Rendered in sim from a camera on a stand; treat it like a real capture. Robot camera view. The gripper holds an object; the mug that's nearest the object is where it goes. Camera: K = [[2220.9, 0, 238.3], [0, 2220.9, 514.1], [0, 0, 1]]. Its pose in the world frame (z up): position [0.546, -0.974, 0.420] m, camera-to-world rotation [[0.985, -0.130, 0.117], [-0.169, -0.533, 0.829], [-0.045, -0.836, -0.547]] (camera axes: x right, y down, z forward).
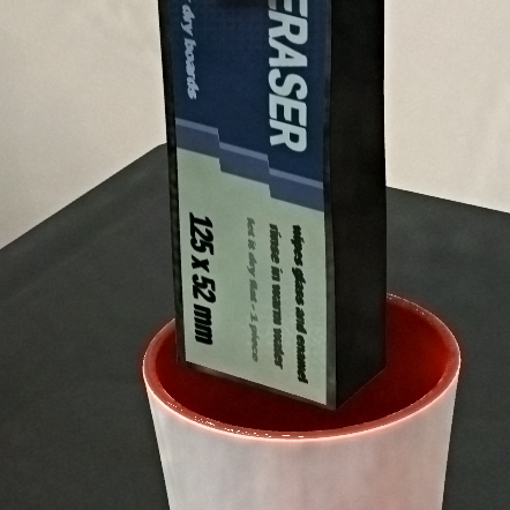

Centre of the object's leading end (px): (280, 366)
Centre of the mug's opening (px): (300, 354)
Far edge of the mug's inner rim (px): (297, 286)
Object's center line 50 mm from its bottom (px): (275, 203)
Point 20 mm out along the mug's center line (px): (298, 291)
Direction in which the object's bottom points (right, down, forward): [0.04, 0.83, 0.55]
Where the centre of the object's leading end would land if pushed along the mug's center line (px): (280, 375)
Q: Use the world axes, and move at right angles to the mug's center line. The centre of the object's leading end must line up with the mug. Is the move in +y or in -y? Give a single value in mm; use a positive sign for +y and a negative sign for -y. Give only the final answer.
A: +10.7
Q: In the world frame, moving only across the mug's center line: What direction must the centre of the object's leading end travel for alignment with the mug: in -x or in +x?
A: +x
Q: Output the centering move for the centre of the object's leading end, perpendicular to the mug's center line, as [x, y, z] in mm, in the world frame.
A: [7.9, 10.7, 0.0]
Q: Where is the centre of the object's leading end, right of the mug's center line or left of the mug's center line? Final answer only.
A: Left
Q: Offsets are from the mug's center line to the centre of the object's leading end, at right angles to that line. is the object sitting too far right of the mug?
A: no
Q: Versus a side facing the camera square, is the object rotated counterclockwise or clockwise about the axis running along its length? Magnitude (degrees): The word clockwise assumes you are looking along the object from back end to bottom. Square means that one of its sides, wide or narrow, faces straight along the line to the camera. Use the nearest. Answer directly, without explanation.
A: Clockwise, 34.2°
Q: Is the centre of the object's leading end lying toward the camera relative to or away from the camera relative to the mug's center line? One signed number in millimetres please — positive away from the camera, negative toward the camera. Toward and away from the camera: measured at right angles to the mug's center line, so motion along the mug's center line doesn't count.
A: -11.9
